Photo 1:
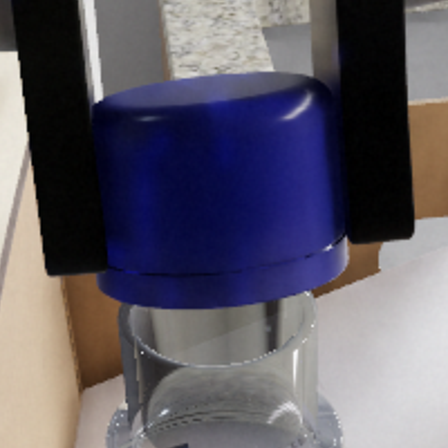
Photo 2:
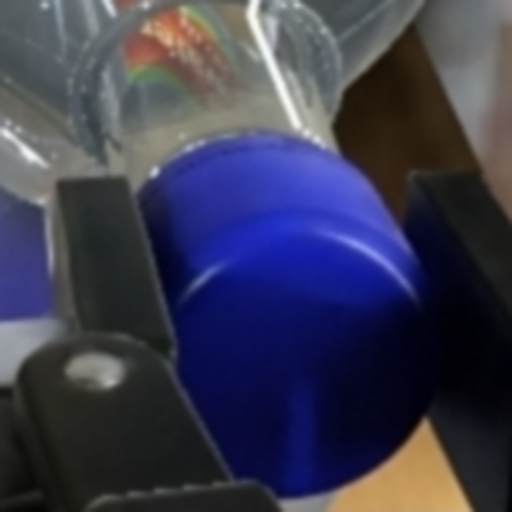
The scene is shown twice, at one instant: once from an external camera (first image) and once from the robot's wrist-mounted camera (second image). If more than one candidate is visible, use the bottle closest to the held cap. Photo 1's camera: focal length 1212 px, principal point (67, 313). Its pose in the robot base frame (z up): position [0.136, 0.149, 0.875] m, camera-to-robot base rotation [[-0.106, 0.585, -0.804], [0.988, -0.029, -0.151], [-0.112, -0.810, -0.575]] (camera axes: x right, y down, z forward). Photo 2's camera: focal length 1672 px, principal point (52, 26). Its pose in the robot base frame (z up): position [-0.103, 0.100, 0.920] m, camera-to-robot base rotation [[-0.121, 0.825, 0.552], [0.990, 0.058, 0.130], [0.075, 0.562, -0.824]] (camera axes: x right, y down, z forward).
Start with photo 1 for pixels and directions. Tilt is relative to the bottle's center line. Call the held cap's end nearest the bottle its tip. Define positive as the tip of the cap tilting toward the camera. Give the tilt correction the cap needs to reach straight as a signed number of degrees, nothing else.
-18
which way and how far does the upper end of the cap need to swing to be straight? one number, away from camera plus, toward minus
-18°
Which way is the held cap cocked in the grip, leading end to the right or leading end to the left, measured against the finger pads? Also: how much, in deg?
0°
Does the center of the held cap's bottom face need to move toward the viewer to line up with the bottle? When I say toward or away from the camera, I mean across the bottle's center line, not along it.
No
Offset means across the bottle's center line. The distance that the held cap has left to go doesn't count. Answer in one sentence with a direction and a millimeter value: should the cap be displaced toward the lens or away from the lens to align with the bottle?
It should be displaced 1.5 mm away from the lens.
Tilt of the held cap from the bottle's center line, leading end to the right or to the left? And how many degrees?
Right, 2°
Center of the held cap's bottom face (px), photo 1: (220, 270)
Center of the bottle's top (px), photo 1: (216, 312)
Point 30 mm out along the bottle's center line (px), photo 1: (205, 96)
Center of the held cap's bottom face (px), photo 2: (251, 269)
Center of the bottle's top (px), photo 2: (234, 212)
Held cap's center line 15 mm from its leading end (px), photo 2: (278, 336)
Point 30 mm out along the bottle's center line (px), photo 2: (288, 424)
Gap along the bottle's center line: 7.3 mm
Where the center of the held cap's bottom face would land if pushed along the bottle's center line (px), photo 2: (239, 223)
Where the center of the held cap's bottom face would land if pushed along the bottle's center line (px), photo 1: (222, 319)
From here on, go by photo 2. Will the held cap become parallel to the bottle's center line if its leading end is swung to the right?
Yes
